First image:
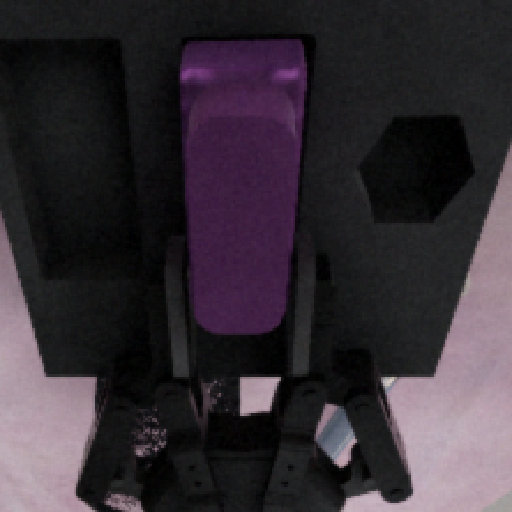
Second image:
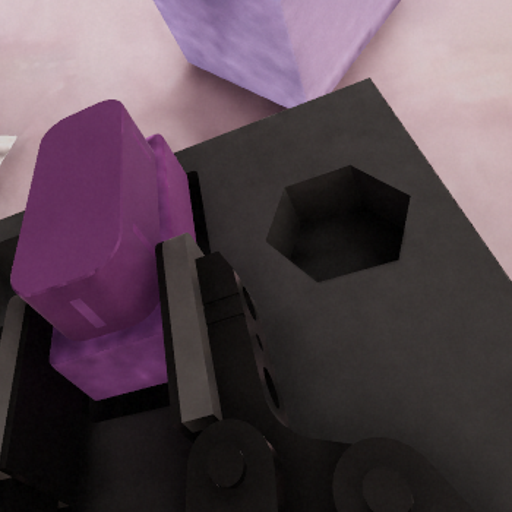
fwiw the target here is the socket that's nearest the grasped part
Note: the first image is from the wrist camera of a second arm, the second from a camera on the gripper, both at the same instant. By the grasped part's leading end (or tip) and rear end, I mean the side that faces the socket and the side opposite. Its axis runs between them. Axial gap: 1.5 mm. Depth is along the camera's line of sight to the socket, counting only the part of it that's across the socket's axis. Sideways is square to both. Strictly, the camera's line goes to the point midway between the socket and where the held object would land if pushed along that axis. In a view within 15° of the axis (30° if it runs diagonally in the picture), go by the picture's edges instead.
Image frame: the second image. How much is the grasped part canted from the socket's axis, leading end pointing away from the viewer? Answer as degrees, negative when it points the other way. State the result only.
-2
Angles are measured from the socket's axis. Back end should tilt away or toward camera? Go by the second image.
toward
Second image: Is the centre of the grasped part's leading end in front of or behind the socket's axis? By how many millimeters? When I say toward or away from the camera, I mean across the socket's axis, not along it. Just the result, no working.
Behind, 2 mm
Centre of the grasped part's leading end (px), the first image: (241, 171)
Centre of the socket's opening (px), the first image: (243, 174)
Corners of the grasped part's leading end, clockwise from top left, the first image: (183, 41), (304, 38), (286, 272), (193, 273)
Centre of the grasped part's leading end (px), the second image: (146, 269)
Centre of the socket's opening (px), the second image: (151, 276)
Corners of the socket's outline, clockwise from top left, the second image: (99, 205), (197, 169), (233, 391), (87, 424)
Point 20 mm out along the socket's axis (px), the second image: (115, 233)
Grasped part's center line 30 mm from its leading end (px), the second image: (88, 198)
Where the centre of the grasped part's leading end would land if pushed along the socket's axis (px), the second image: (148, 272)
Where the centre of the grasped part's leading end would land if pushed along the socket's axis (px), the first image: (241, 169)
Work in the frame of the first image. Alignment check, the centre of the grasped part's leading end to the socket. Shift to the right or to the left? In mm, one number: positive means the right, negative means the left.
1
